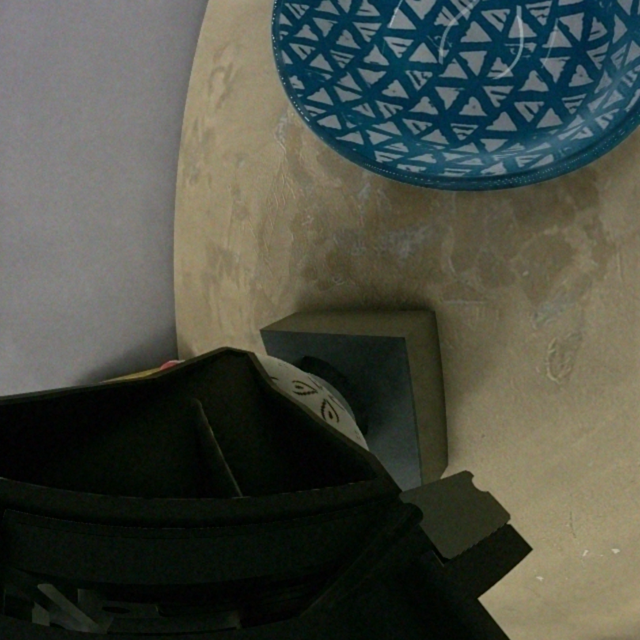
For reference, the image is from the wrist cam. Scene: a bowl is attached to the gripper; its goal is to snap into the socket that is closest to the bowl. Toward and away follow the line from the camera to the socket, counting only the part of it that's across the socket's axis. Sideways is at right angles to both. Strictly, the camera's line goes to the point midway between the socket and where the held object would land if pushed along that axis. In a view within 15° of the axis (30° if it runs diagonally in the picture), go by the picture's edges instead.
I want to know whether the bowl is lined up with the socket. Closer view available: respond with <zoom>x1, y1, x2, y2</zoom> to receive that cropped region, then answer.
<zoom>240, 300, 430, 490</zoom>
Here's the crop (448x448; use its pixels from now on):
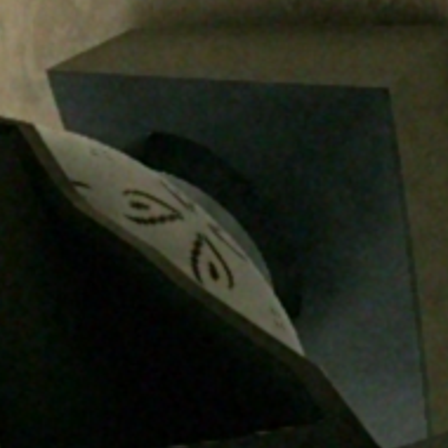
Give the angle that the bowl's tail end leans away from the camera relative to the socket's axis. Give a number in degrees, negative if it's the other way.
-2.9
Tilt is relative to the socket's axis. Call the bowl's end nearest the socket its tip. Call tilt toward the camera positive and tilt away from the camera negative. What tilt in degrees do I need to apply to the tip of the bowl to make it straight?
+2.9°
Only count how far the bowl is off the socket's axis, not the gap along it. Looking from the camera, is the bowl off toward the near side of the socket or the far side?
Near side
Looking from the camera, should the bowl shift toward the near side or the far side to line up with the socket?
Far side
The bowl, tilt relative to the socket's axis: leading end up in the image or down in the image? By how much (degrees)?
up, 4.9 degrees
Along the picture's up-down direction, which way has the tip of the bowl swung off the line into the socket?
Upward
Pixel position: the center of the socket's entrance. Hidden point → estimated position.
x=198, y=245
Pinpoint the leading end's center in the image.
x=183, y=259
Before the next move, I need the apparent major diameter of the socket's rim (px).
249 px
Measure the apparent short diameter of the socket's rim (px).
138 px
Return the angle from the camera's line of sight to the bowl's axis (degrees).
55.5 degrees
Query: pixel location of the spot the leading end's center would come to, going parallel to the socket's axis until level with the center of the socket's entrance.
x=212, y=236
